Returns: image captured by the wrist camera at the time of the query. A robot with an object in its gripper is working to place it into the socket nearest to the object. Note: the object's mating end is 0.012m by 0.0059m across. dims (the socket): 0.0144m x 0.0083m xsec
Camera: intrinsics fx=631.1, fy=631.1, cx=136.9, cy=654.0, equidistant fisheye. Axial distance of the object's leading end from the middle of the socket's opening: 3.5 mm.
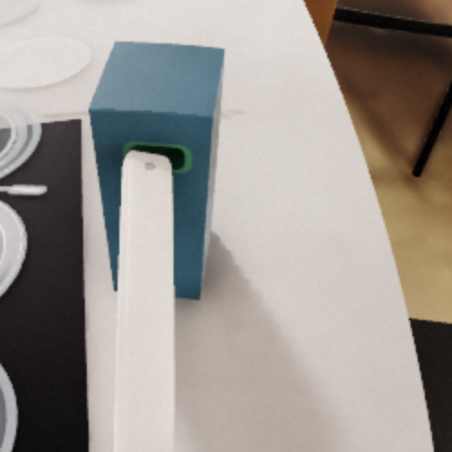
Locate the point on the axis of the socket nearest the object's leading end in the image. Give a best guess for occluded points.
(155, 165)

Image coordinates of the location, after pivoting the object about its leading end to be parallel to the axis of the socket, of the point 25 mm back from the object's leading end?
(131, 222)

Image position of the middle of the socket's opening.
(157, 157)

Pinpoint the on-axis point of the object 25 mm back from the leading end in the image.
(146, 221)

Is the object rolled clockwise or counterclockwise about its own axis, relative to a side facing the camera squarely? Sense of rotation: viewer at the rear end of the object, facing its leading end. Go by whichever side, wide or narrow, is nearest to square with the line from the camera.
clockwise

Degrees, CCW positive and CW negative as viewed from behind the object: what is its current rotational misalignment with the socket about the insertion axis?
-15°

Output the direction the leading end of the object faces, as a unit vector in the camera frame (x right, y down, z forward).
[0.01, -1.00, 0.09]

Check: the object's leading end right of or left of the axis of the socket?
left

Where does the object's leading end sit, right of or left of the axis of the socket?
left

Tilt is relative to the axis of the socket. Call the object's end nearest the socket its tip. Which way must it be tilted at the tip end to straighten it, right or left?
right

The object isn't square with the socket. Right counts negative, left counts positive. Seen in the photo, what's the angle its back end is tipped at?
-8°

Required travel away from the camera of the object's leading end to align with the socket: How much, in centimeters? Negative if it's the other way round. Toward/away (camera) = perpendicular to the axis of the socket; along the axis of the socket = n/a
0.23

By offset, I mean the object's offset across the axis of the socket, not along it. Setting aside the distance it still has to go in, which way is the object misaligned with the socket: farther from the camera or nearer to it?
Nearer

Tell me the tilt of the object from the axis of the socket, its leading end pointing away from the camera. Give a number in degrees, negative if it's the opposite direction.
3

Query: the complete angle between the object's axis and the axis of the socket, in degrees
8
